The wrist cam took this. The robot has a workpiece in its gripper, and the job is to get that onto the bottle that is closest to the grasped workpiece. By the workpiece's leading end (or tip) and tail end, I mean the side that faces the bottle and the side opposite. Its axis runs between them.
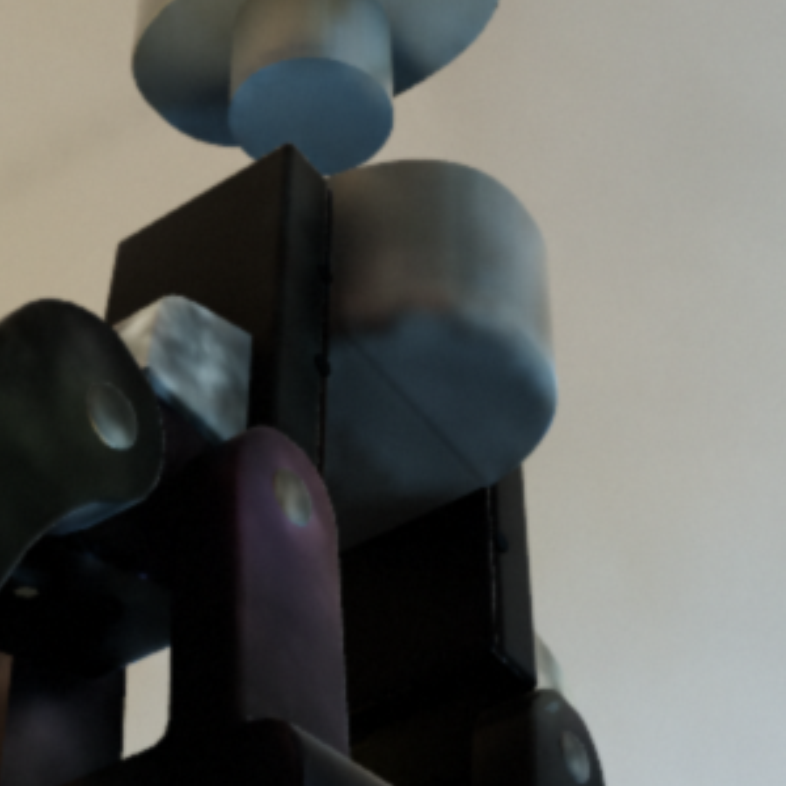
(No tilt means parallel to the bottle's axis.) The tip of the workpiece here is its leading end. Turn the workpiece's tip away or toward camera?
toward

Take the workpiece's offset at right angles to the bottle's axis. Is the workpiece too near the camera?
No

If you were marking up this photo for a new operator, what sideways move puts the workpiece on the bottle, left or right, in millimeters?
Left, 1.9 mm

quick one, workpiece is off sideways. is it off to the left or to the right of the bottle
to the right

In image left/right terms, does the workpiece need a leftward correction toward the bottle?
Yes

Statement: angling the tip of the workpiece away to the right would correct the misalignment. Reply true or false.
false

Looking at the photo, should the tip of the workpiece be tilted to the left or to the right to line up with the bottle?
To the left.
